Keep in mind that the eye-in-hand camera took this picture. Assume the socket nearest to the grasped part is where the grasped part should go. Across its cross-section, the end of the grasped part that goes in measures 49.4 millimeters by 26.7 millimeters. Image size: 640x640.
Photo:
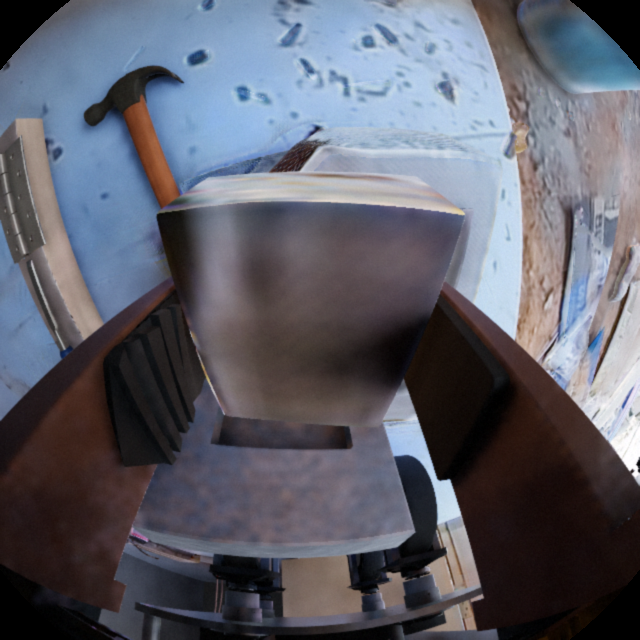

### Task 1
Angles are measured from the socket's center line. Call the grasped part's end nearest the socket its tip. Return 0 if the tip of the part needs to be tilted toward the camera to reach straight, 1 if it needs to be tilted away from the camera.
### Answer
0

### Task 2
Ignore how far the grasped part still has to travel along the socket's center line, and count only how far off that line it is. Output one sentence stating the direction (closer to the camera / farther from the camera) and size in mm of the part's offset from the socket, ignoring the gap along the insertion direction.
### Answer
The part is 7.5 mm closer to the camera.

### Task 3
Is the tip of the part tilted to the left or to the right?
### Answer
The tip is tilted to the right.

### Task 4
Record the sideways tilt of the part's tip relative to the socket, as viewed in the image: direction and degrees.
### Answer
Right, 2°

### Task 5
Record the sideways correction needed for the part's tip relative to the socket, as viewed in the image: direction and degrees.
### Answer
Left, 2°

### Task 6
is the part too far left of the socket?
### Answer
no

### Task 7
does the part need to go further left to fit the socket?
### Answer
yes

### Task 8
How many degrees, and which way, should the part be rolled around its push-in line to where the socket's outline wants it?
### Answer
4° counterclockwise.

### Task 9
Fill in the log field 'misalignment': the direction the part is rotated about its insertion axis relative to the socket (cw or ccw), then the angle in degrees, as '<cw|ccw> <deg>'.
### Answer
cw 4
